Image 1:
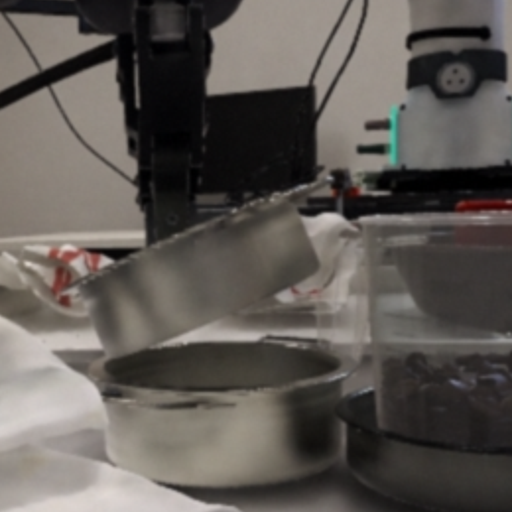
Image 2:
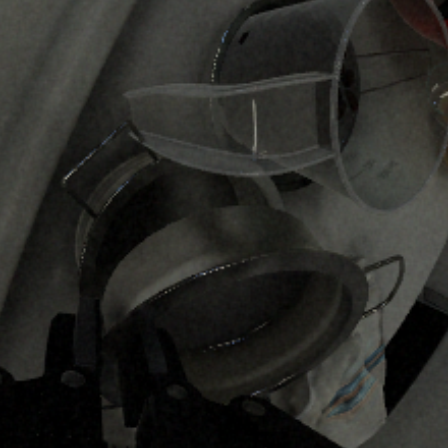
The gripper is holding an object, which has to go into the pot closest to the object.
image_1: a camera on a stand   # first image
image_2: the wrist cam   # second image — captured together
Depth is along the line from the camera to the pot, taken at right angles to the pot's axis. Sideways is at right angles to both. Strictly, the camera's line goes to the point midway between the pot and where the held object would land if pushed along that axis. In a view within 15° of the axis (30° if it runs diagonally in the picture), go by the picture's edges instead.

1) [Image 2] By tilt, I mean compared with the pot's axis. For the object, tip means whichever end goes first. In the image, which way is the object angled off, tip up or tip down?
Tip up
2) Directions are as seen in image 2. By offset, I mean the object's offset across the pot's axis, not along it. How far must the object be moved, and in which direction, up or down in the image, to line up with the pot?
2 mm up
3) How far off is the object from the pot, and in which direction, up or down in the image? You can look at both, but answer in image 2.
2 mm down
